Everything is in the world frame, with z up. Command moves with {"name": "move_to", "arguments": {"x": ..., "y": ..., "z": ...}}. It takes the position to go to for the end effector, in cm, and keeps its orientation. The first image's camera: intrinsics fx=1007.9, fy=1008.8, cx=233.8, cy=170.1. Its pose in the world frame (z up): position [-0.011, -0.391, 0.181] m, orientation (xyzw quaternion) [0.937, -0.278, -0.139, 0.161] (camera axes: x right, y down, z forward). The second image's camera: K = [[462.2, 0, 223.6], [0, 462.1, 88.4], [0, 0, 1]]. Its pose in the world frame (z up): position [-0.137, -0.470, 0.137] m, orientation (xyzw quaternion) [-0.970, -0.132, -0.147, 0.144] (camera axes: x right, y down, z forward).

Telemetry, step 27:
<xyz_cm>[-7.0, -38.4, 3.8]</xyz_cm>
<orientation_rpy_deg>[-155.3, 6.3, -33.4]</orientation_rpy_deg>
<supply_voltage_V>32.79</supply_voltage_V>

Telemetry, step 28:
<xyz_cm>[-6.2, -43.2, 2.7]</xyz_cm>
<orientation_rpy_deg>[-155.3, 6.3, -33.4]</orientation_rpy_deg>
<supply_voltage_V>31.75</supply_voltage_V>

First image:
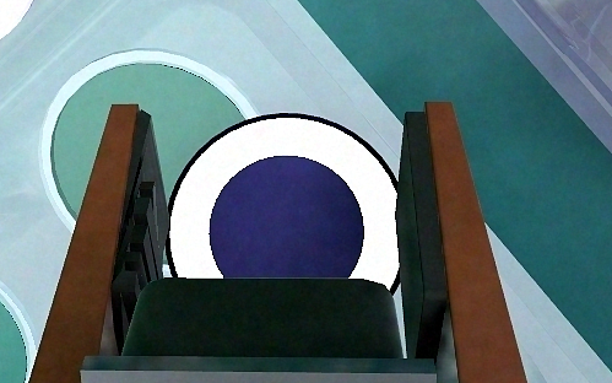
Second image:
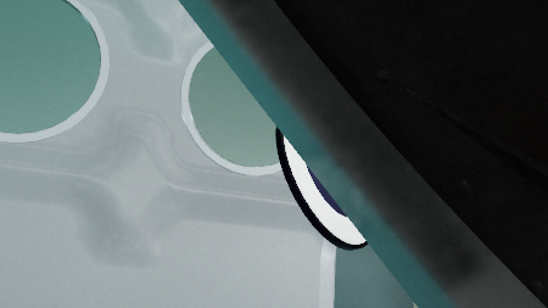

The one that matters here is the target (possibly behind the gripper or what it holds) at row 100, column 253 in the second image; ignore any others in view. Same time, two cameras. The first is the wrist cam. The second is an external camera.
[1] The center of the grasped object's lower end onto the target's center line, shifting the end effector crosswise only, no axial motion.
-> {"name": "move_to", "arguments": {"x": -8.2, "y": -41.2, "z": 2.7}}

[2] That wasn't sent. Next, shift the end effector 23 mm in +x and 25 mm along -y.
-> {"name": "move_to", "arguments": {"x": -3.9, "y": -45.7, "z": 2.7}}

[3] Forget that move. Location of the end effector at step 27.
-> [-7.0, -38.4, 3.8]
